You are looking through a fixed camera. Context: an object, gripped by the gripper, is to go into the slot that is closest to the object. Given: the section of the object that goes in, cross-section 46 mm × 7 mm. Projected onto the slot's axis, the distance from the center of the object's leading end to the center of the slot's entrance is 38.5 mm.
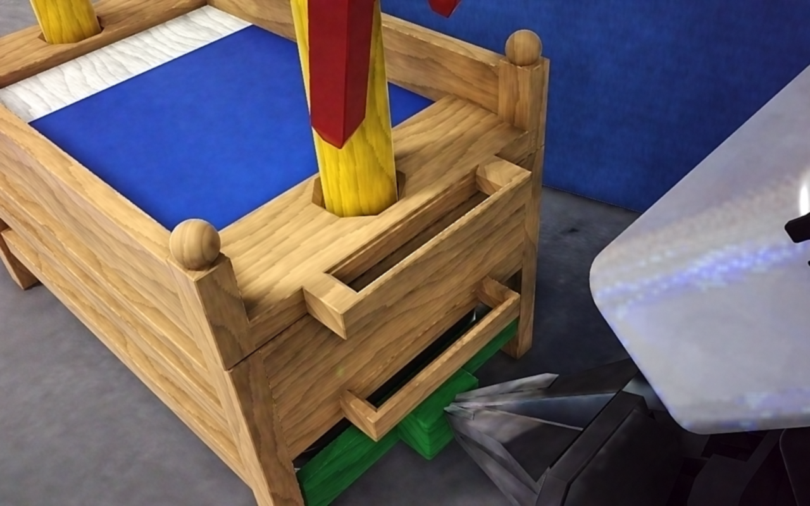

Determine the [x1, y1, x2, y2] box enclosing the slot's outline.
[332, 169, 504, 286]
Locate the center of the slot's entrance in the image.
[422, 223]
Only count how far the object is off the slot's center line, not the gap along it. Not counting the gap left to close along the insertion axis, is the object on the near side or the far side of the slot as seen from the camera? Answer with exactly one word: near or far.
near
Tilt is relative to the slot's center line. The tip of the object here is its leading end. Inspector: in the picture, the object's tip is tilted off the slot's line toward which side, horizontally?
Left
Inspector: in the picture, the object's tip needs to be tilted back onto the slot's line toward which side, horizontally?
Right
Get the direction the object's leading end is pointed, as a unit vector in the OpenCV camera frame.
[-0.10, 0.48, 0.87]
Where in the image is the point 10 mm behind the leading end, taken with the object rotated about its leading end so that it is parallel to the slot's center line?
[389, 19]
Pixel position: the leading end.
[394, 69]
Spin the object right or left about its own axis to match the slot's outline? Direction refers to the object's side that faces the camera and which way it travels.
left
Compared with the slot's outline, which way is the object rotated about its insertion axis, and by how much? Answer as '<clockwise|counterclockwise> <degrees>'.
counterclockwise 14
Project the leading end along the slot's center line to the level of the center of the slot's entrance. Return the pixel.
[407, 227]
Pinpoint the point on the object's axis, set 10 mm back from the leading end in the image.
[398, 30]
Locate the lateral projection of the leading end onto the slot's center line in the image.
[412, 65]
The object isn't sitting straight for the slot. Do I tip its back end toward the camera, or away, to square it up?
Away
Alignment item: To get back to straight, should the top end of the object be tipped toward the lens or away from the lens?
The top end should be tipped 21° away from the lens.
